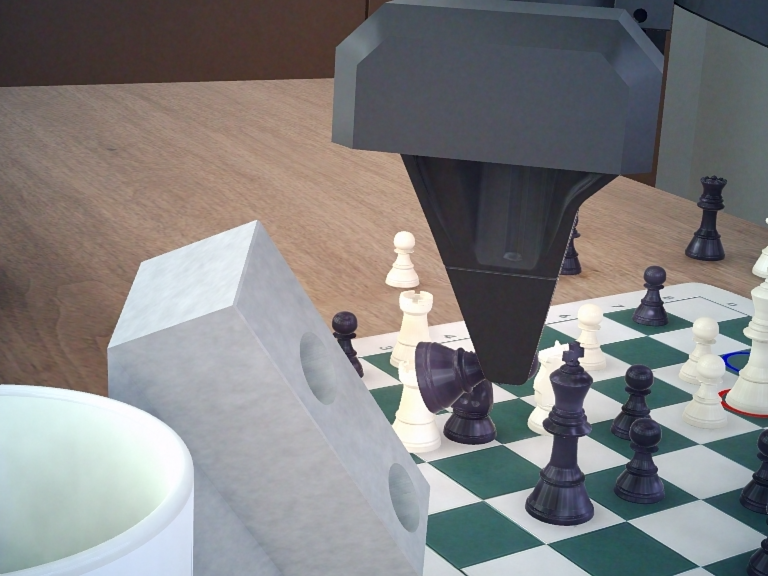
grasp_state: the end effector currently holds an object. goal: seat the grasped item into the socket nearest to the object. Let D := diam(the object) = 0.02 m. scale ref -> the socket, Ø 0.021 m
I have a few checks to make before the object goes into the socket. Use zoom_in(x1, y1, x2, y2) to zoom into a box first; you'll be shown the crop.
zoom_in(210, 166, 620, 576)
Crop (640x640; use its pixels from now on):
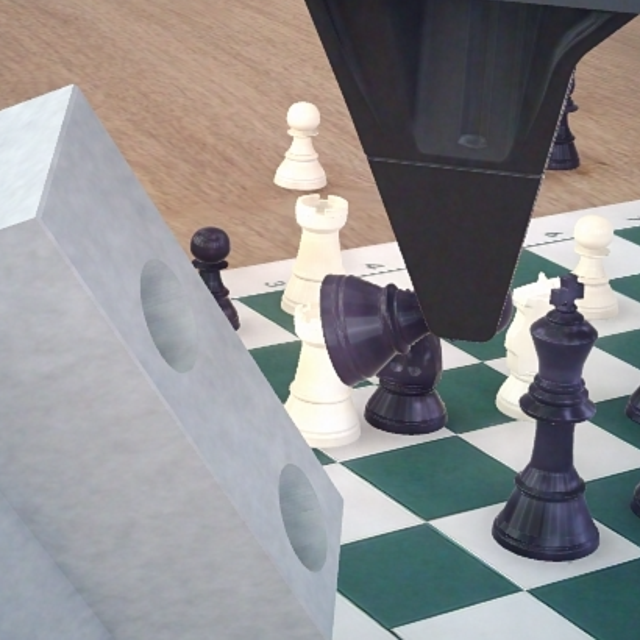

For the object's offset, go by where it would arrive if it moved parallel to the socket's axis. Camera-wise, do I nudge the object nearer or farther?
nearer

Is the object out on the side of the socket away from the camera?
Yes

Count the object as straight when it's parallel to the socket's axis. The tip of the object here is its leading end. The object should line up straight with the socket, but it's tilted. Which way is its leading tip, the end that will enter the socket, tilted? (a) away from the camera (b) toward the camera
b

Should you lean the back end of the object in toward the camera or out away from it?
toward

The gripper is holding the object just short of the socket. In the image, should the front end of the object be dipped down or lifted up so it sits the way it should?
down

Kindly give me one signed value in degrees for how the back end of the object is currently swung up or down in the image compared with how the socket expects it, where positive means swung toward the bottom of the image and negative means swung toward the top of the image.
+5°
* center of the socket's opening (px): (169, 315)
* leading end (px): (338, 330)
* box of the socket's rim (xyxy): [139, 258, 197, 373]
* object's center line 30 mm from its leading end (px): (504, 297)
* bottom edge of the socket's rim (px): (187, 373)
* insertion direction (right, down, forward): [-0.89, 0.30, 0.33]
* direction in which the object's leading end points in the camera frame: [-0.93, 0.21, 0.30]

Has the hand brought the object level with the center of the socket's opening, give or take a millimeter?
no
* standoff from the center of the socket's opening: 26 mm
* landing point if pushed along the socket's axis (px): (205, 371)
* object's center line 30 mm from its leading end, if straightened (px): (498, 281)
